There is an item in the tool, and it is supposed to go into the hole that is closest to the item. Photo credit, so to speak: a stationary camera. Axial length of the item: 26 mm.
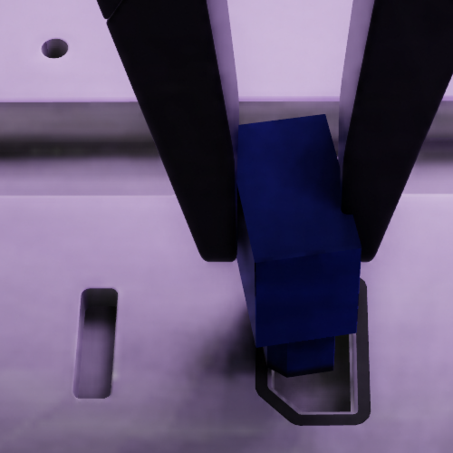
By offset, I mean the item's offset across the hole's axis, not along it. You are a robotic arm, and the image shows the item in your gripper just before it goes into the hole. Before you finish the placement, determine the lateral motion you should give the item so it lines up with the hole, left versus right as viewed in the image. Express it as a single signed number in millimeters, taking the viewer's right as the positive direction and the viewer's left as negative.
+3 mm
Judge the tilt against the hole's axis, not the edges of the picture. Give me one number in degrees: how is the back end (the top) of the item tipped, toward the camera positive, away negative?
-2.8°
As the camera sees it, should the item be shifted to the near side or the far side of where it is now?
the near side
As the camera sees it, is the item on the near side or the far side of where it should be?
the far side
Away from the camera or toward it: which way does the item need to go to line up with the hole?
toward
